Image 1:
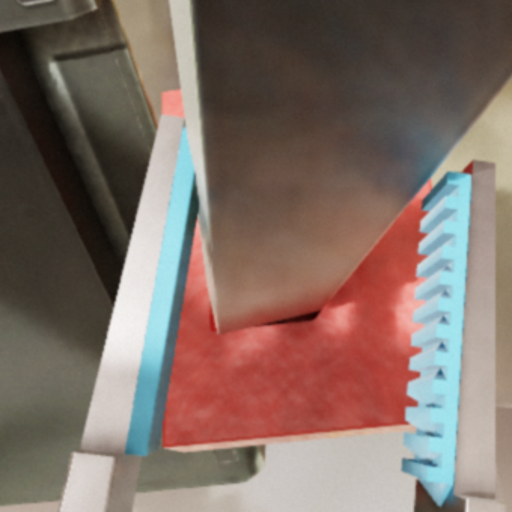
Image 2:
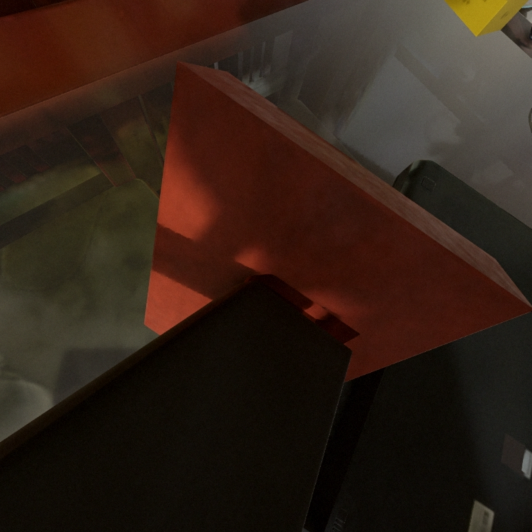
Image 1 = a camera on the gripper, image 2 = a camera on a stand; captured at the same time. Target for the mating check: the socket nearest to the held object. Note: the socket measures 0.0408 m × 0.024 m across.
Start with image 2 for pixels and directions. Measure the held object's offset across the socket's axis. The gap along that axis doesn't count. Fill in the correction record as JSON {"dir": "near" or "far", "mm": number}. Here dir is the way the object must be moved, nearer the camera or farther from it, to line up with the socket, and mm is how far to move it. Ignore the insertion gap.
{"dir": "far", "mm": 2.1}

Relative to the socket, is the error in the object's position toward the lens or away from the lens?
Toward the lens

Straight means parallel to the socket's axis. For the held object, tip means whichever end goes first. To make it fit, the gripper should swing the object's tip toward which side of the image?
Left

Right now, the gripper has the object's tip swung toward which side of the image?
Right

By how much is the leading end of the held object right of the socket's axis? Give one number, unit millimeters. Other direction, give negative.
-2.0

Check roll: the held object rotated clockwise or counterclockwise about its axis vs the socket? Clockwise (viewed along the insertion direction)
counterclockwise

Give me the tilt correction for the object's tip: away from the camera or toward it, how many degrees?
Toward the camera, 10°

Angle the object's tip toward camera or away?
toward
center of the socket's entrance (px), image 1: (269, 289)
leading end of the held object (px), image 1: (271, 285)
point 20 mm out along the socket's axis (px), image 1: (257, 271)
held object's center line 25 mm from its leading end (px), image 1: (277, 268)
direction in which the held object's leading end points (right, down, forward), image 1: [-0.10, 0.29, 0.95]
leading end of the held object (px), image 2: (277, 329)
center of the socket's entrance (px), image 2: (290, 315)
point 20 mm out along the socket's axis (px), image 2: (270, 365)
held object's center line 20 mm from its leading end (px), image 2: (241, 375)
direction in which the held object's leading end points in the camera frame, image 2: [0.50, -0.34, 0.80]
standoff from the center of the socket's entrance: 9.2 mm
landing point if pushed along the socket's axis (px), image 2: (286, 309)
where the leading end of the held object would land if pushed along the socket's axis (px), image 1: (276, 292)

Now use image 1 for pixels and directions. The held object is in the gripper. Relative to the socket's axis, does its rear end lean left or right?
right

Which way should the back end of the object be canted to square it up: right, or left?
It should be canted left.
